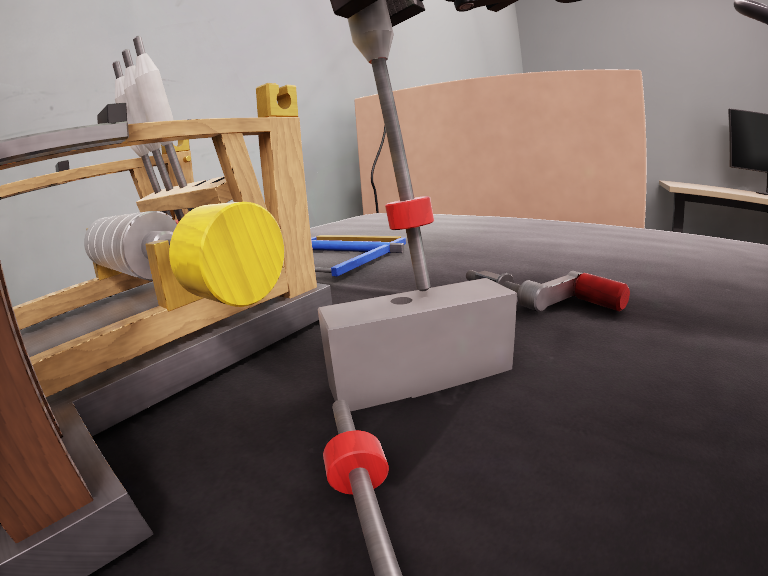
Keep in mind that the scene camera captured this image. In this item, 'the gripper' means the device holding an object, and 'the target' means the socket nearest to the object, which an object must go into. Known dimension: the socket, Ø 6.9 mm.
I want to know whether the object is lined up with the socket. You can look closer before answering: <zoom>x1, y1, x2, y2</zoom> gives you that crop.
<zoom>350, 200, 480, 330</zoom>
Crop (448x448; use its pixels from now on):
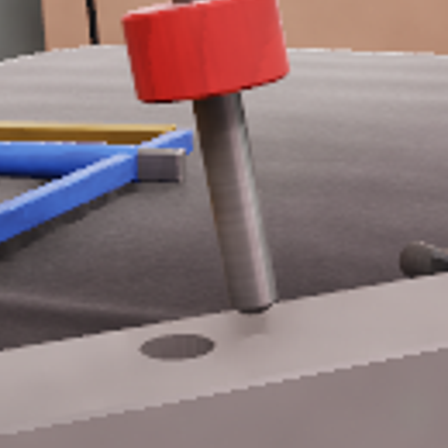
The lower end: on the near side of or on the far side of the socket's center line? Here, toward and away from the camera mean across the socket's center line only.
far side
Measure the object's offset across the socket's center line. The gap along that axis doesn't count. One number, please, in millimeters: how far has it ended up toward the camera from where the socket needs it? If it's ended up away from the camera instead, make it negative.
-3 mm
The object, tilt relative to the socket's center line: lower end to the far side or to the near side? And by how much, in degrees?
near side, 2°
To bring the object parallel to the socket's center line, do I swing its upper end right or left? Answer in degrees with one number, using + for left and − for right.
-7
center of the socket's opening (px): [177, 346]
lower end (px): [255, 310]
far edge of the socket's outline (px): [178, 334]
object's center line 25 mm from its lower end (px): [206, 43]
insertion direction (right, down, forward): [0.07, 0.95, 0.31]
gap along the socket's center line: 2 mm
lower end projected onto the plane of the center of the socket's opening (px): [256, 330]
